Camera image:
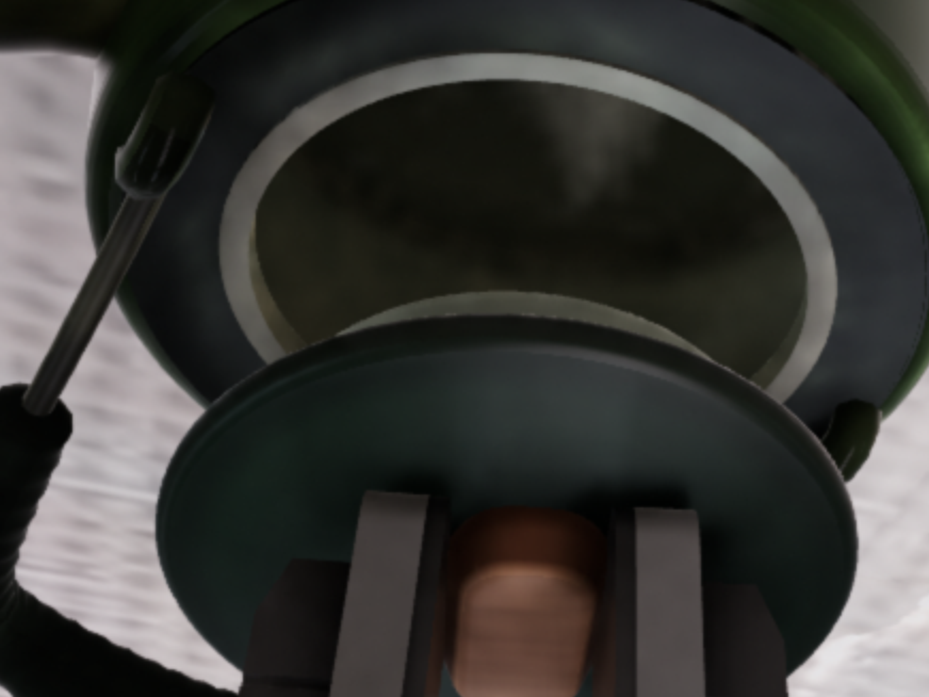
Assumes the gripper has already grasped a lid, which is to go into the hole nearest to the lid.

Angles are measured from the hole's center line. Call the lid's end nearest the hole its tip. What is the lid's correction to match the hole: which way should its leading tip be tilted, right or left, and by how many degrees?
Right, 2 degrees

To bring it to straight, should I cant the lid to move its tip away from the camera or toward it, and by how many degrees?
Tip toward the camera, 3°

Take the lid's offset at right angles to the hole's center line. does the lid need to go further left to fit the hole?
yes

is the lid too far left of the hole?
no

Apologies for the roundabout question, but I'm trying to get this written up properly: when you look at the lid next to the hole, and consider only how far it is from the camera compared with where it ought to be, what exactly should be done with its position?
Move it closer to the camera
